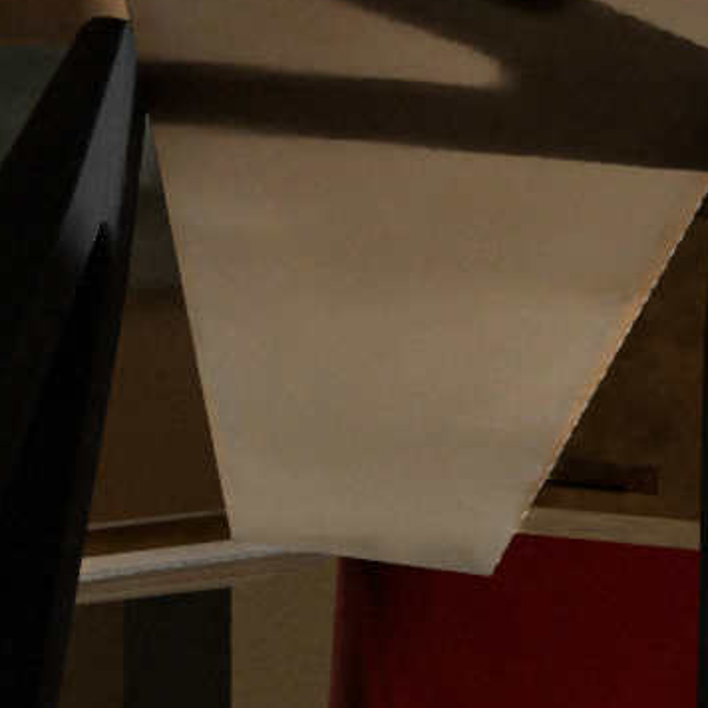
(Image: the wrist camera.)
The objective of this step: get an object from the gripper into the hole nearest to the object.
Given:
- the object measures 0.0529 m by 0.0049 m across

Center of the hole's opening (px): (528, 469)
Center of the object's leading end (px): (361, 546)
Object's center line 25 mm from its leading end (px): (365, 520)
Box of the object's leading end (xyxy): [231, 516, 491, 576]
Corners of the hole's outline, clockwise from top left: (401, 443), (657, 466), (658, 495), (399, 472)
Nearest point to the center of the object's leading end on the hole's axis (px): (529, 468)
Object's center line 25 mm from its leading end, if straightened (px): (363, 535)
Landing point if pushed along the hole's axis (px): (361, 546)

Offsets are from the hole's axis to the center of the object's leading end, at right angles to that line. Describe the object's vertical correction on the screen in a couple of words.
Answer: Move it up

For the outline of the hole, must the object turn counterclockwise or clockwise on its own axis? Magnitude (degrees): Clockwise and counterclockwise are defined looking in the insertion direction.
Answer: 2° counterclockwise

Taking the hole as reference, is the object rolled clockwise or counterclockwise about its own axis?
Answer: Clockwise

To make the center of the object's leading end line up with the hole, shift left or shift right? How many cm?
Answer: 3.5 cm right

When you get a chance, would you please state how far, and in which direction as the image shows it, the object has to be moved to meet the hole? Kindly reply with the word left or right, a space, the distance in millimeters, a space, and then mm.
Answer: right 35 mm

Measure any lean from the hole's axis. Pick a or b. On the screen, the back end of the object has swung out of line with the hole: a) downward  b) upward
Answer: b

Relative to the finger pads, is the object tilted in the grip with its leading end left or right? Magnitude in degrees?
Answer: 0°
